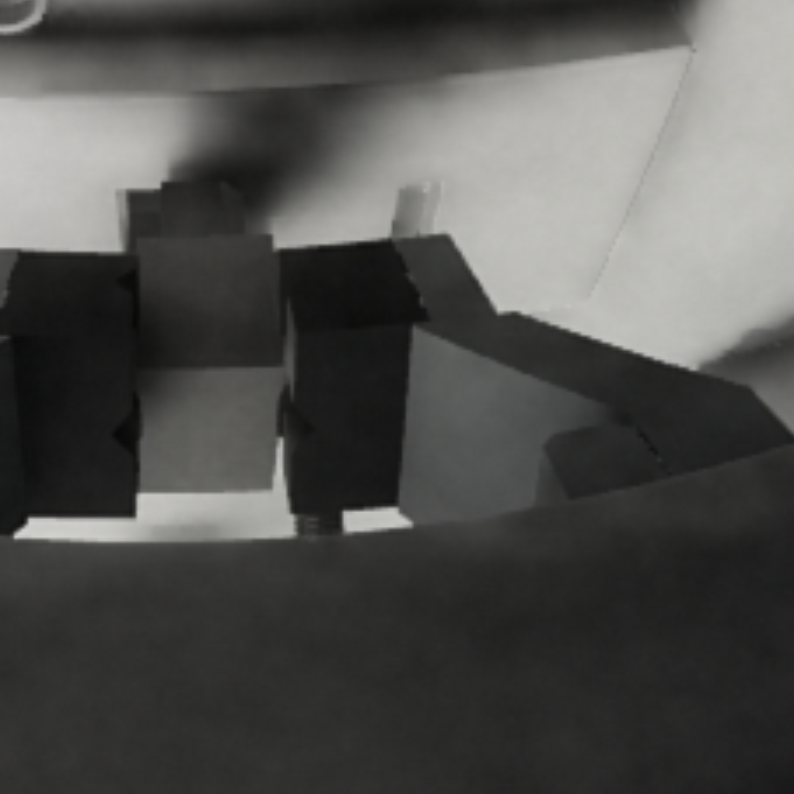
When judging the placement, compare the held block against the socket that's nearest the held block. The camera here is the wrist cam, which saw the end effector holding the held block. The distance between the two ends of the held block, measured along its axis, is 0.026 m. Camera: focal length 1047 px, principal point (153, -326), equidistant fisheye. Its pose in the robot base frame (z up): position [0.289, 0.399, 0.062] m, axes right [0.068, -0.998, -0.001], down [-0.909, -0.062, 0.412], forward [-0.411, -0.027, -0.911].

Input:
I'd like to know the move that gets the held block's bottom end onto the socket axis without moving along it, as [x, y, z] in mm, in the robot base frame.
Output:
[-4.3, 3.2, 0.0]
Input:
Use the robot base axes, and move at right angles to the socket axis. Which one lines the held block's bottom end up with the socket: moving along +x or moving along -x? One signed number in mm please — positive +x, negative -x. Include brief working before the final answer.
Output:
Move right ≈ -3.6 mm, along [0.10, -0.99, 0.00]
Move to the far side ≈ 3.9 mm, along [-0.99, -0.10, 0.00]
x: -3.6 × 0.1 + 3.9 × -0.99 = -4.2 mm
Final answer: -4.2
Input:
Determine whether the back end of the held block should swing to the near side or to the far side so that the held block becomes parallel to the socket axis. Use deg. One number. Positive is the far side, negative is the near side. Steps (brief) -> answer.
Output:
If it were straight, the held block would be seen about 55° from end-on
It's seen about 46° from end-on
Its back end leans 55 - 46 = 9° to the near side, so its leading end points to the far side
Final answer: 9
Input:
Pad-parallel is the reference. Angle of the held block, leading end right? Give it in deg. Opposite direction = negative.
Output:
0
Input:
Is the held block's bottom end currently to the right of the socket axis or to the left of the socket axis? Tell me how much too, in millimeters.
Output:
3.6 mm right
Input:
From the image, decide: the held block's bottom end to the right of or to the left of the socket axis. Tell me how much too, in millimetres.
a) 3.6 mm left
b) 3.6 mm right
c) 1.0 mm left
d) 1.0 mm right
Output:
b
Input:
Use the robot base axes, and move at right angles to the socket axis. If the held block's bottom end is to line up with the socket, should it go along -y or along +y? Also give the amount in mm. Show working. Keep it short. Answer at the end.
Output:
Move right ≈ -3.6 mm, along [0.10, -0.99, 0.00]
Move to the far side ≈ 3.9 mm, along [-0.99, -0.10, 0.00]
y: -3.6 × -0.99 + 3.9 × -0.1 = 3.2 mm
Final answer: 3.2 mm +y
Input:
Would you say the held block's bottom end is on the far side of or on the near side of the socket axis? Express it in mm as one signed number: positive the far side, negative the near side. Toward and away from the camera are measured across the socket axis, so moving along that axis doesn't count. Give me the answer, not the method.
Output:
-3.9
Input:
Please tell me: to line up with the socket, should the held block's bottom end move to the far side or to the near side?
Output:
far side
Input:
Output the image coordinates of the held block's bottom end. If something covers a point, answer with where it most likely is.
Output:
(201, 236)
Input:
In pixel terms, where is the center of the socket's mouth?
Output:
(167, 240)
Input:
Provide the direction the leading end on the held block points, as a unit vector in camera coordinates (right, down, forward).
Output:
[0.01, -0.26, 0.97]
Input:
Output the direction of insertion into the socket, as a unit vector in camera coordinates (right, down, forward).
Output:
[0.00, -0.41, 0.91]
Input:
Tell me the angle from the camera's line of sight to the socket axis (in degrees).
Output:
55
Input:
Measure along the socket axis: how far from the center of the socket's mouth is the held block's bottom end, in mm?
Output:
2.3 mm
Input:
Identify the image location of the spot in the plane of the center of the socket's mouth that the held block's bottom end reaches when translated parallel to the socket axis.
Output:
(200, 219)
